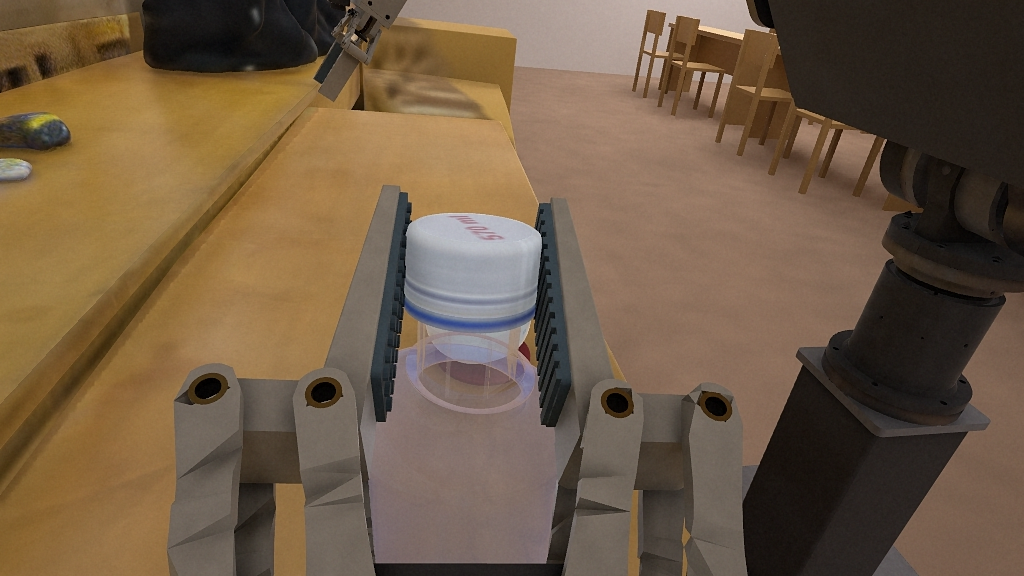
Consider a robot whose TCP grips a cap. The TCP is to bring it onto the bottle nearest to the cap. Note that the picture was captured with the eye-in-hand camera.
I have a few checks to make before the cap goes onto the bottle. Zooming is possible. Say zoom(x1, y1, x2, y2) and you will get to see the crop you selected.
zoom(370, 210, 580, 420)
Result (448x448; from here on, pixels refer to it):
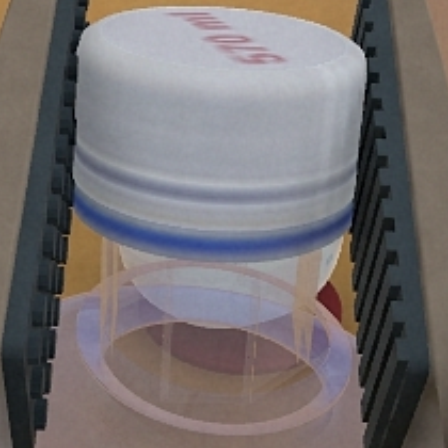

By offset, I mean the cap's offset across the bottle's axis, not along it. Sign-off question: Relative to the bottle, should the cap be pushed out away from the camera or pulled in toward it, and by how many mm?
Out away from the camera, 2.0 mm

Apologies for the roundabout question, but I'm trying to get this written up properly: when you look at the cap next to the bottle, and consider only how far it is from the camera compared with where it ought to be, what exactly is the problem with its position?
It's too close to the camera

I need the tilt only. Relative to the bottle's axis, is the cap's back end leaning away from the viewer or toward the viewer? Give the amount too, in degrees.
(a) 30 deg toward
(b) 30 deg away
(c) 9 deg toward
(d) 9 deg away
d

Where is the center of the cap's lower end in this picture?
(213, 204)

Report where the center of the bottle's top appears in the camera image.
(211, 222)

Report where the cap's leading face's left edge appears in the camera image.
(71, 195)

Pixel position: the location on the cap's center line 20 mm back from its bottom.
(224, 43)

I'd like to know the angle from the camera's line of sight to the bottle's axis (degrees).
58 deg

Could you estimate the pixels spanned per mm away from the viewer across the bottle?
4.3

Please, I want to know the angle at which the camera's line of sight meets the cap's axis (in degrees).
68 deg

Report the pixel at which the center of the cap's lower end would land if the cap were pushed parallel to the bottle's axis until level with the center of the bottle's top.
(211, 231)

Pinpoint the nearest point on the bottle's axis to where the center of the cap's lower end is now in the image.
(213, 196)
